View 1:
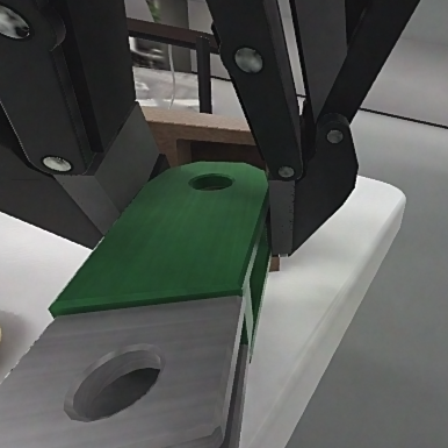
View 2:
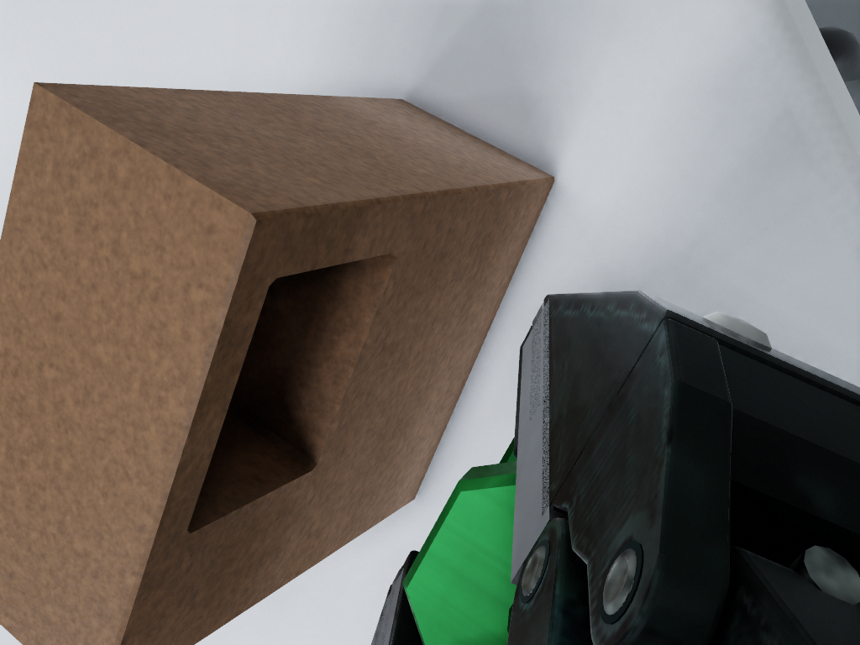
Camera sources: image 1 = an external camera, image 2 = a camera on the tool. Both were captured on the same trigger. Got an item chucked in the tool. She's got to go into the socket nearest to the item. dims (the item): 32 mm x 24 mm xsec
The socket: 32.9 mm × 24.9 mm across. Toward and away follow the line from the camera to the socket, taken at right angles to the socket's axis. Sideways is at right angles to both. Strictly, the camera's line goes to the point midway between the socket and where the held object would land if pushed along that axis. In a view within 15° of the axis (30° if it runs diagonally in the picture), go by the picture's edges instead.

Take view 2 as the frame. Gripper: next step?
Tilt the item's back end 7° toward the camera, pivoting on its leading end. Turn it 4° clockwise, as seen from its back end. Move the item 2.1 mm down in the image and 1.7 mm away from the camera. Then slide it straight in.

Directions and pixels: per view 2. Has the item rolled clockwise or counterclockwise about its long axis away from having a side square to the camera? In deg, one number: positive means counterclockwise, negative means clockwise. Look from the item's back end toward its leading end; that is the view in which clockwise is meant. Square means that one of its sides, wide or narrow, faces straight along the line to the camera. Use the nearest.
34

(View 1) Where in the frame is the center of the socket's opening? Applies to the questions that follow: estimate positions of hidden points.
(225,171)

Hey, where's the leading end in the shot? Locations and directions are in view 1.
(227,192)

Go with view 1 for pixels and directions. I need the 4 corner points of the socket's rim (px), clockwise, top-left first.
(175,138), (268,146), (266,198), (180,197)

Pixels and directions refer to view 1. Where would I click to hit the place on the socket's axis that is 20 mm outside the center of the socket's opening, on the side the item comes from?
(220,188)

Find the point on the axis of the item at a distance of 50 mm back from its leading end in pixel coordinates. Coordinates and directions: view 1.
(183,302)

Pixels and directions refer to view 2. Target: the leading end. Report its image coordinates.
(475,484)

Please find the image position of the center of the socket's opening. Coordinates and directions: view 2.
(296,388)

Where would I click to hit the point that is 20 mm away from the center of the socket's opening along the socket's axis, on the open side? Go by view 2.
(434,480)

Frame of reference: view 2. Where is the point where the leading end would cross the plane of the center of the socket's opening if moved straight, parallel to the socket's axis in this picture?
(301,369)

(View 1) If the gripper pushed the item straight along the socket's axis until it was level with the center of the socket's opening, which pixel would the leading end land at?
(232,170)
